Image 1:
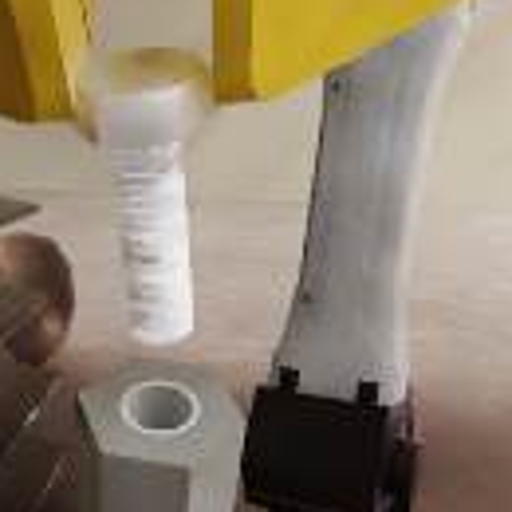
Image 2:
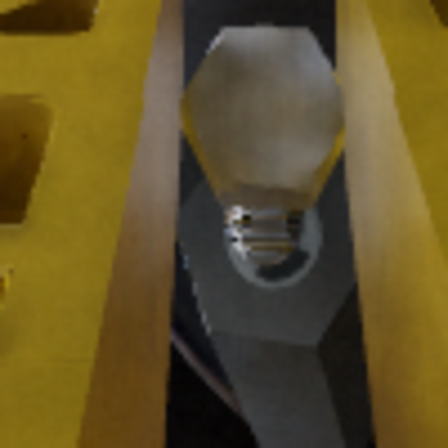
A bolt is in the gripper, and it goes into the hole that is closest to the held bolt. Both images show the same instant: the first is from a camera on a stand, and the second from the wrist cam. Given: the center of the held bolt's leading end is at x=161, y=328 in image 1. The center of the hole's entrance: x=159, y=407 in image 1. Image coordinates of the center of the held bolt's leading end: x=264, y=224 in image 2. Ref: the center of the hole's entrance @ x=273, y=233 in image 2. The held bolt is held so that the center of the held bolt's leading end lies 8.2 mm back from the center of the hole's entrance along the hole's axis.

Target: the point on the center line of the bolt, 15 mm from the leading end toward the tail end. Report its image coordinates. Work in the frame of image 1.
x=148, y=181

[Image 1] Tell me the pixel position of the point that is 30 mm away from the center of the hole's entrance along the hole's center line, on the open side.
x=175, y=111

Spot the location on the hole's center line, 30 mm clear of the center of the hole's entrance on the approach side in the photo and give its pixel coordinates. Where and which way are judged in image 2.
x=225, y=78

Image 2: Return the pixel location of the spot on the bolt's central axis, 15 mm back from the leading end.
x=265, y=153

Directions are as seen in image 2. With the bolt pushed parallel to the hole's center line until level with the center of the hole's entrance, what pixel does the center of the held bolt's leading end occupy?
x=276, y=260

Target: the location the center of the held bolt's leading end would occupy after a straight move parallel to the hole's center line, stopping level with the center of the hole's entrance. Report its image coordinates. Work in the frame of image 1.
x=158, y=394

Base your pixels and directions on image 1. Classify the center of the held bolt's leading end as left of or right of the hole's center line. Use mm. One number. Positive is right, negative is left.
-0.2

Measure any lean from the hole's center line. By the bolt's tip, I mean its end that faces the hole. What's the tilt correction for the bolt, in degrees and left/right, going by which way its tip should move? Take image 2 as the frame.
6° right

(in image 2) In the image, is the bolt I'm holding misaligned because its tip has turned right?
No
